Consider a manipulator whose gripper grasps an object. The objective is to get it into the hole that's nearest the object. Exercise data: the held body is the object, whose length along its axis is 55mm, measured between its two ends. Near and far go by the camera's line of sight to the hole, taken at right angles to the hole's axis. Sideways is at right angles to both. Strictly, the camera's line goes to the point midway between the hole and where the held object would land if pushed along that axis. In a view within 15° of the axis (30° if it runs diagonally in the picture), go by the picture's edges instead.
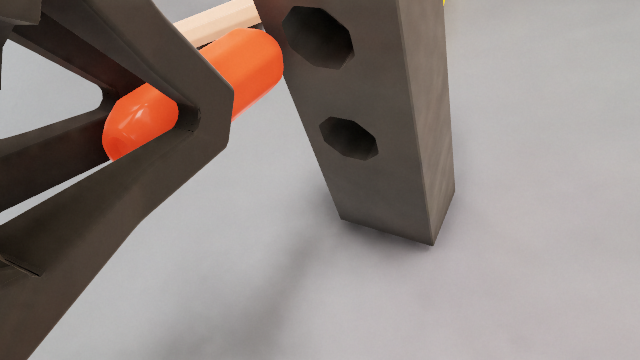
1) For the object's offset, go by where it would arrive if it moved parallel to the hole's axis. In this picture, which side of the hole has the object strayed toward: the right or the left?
It has strayed toward the left.

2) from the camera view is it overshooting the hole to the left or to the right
to the left

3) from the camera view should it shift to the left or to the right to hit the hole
to the right

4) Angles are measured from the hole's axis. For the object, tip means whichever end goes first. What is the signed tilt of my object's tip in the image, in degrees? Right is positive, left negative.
12°

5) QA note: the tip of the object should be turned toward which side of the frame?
Left

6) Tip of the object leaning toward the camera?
No

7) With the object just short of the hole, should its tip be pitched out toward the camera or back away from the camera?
Out toward the camera

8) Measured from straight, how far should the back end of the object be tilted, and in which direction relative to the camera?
15°, away from the camera

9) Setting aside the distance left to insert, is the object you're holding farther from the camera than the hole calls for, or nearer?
Farther

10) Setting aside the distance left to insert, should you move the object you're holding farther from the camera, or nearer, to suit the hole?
Nearer
